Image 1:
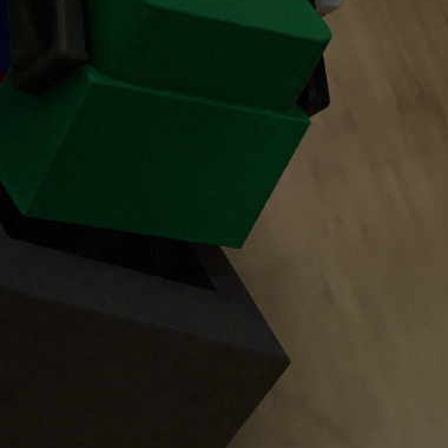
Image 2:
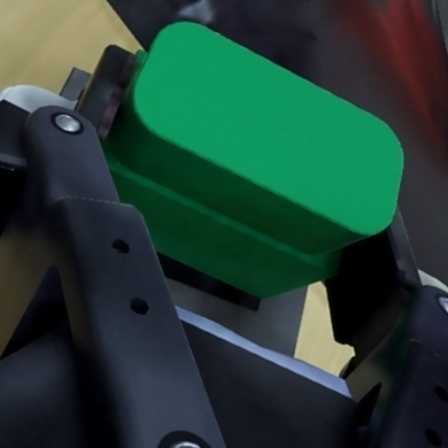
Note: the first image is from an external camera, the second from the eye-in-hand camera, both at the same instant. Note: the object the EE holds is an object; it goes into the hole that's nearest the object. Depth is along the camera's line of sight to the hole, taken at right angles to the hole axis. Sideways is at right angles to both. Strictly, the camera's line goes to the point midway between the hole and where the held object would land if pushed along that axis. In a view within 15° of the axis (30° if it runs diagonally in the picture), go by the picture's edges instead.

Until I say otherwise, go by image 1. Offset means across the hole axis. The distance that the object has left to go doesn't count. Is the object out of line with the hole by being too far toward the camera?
Yes

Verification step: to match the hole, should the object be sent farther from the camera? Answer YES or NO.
YES

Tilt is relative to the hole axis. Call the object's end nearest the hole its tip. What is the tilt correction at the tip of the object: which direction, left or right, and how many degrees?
Left, 7°

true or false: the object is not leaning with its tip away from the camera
false

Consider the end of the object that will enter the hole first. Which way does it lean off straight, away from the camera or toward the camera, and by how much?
Away from the camera, 2°
